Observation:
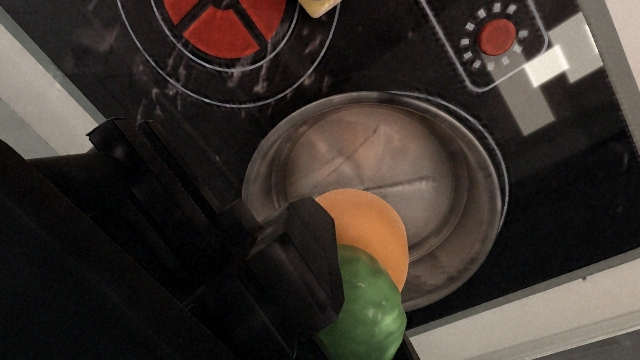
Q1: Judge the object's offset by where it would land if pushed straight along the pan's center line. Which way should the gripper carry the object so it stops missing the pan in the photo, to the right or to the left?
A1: It should carry it to the right.
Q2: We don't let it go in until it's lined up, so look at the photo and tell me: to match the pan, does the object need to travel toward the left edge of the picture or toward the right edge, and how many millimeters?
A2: Toward the right edge, 5.0 mm
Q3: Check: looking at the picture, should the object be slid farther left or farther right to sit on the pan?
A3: Farther right
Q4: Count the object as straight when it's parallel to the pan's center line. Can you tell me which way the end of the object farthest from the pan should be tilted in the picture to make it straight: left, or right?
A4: Right
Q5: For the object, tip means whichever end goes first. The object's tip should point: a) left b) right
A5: a
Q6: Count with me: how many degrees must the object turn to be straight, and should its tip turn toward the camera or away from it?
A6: 7 degrees, toward the camera.
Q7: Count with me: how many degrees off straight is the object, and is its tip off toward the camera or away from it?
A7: 7 degrees, away from the camera.
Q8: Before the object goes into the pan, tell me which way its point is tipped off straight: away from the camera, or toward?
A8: Away
